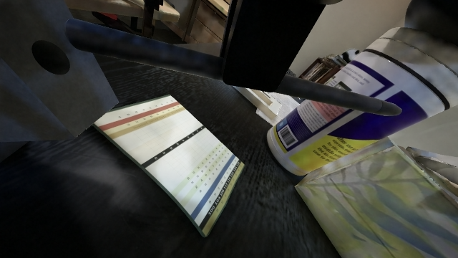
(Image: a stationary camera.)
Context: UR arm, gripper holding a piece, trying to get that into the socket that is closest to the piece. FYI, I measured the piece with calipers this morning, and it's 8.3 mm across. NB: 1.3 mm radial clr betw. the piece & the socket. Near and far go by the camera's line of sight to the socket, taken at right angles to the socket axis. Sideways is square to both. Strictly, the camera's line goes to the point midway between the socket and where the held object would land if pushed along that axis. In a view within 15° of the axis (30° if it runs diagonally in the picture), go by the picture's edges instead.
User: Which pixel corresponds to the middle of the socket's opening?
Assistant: (53, 58)
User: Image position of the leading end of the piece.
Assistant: (74, 34)
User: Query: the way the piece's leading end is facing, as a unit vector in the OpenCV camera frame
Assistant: [-0.96, -0.12, -0.27]
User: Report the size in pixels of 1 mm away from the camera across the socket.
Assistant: 2.9
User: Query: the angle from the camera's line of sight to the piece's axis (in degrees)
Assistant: 57 degrees
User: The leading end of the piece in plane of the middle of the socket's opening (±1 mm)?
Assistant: No
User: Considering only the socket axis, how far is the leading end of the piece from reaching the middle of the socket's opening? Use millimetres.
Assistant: 15.8 mm
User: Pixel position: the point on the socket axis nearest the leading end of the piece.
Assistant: (99, 58)
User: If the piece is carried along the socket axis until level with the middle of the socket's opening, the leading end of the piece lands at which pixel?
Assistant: (18, 34)
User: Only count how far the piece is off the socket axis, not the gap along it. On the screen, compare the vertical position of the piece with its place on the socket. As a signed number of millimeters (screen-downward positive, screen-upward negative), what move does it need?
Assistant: +6.7 mm
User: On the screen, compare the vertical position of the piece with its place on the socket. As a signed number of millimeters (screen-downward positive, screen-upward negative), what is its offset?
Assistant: -6.7 mm
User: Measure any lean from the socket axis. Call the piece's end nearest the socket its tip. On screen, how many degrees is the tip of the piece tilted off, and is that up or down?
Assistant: 14°, up
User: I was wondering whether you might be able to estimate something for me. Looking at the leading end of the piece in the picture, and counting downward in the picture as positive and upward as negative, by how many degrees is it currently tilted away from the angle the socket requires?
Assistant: -14°
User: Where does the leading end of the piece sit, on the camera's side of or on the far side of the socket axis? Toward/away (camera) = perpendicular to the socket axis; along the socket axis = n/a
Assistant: Camera's side
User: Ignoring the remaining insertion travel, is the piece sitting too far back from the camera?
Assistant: No.
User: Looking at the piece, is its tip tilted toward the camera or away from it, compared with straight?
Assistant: toward
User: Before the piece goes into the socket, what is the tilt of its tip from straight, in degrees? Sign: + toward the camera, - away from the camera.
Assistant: +6°
